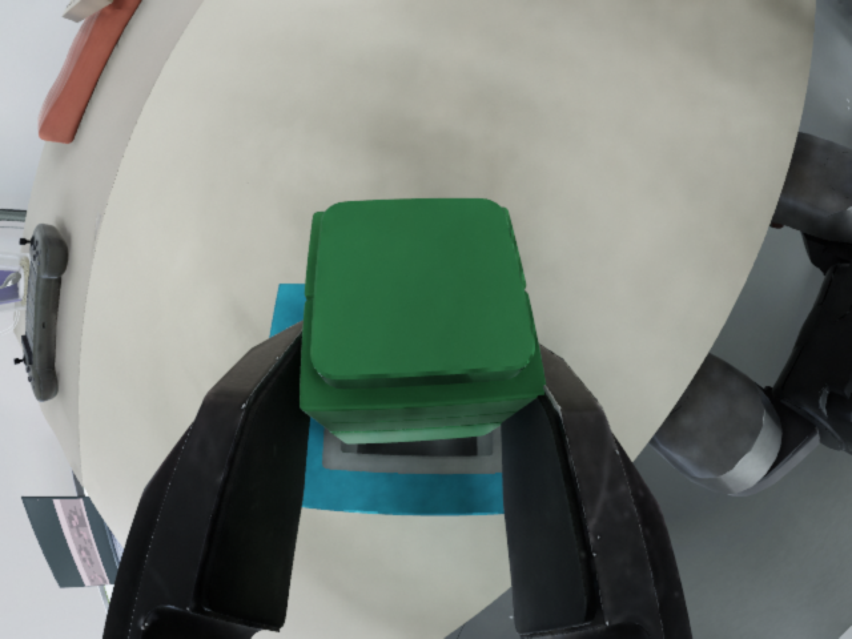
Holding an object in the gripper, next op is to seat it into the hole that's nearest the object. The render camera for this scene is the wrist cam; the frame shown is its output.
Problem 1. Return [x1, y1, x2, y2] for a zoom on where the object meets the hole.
[190, 200, 490, 500]
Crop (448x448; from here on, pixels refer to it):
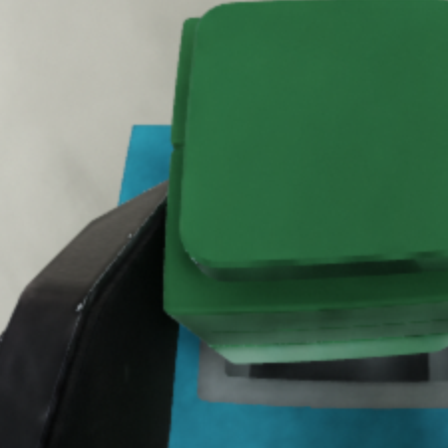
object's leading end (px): (330, 258)
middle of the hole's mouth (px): (340, 270)
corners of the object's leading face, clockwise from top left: (229, 170), (419, 162), (443, 351), (230, 364)
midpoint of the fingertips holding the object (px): (344, 193)
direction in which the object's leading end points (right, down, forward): [-0.06, 0.42, 0.91]
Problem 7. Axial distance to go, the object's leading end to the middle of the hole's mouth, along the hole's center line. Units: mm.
Can't tell exactly when looking along the axis: roughly 5 to 16 mm. A side view would help.
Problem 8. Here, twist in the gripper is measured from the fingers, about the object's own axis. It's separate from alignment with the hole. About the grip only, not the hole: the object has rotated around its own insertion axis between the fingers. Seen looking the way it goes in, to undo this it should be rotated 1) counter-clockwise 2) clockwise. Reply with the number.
2
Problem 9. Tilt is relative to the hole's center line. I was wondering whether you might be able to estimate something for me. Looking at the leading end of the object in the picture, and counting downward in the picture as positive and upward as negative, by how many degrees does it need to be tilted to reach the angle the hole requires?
-2°
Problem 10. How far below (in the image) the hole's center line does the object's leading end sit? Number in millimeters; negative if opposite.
-0.1
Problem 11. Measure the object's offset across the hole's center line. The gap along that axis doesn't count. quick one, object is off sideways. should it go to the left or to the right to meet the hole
to the right
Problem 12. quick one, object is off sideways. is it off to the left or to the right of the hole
to the left
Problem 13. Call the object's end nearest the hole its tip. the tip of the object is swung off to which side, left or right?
left
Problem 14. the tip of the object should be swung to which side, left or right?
right
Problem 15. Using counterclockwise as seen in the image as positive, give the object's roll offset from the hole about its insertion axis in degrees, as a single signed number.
5
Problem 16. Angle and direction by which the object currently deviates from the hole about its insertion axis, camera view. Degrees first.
5° counterclockwise
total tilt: 3°
